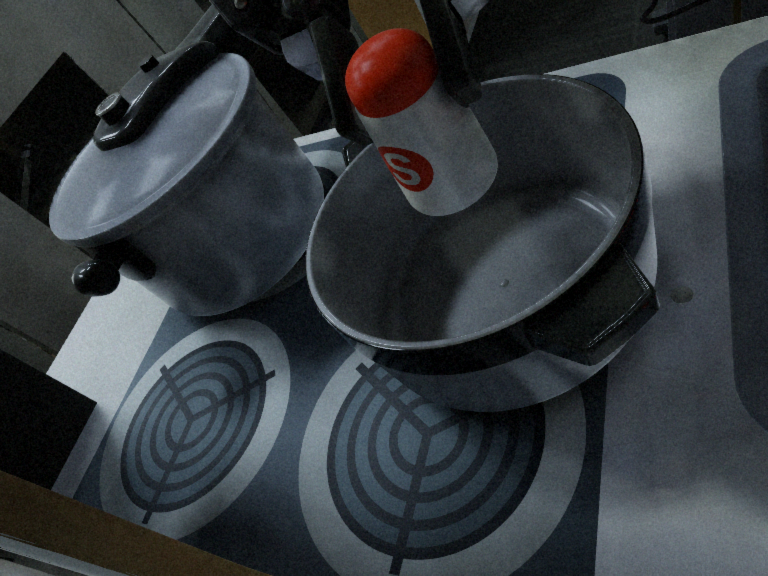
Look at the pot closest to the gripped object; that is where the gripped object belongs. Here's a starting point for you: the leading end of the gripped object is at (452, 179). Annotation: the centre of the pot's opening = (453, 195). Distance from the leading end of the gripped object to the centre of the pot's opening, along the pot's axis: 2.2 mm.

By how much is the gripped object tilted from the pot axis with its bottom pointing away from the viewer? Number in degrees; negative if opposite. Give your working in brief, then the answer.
If it were straight, the gripped object would be seen about 52° from end-on
It's seen about 47° from end-on
Its top leans 52 - 47 = 5° toward the viewer, so its bottom points away from the viewer
Answer: 5
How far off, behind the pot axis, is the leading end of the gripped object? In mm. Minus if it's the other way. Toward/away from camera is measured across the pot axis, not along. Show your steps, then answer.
Bottom at (452, 179), pot at (453, 195)
Gap along the axis ≈ 2.2 mm
Pushed straight in, it lands at (455, 183)
Its miss has a component of 8.8 px away from the viewer
Scale that way ≈ 1.79 px/mm
Offset = 8.8 / 1.79 = 4.9 mm
Answer: 4.9
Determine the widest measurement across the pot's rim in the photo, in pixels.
347 px
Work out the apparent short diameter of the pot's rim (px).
222 px
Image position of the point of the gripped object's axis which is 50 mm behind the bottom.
(388, 70)
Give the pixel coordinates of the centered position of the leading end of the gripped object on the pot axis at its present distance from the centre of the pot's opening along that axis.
(450, 190)
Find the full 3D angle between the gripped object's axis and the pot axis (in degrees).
4 deg
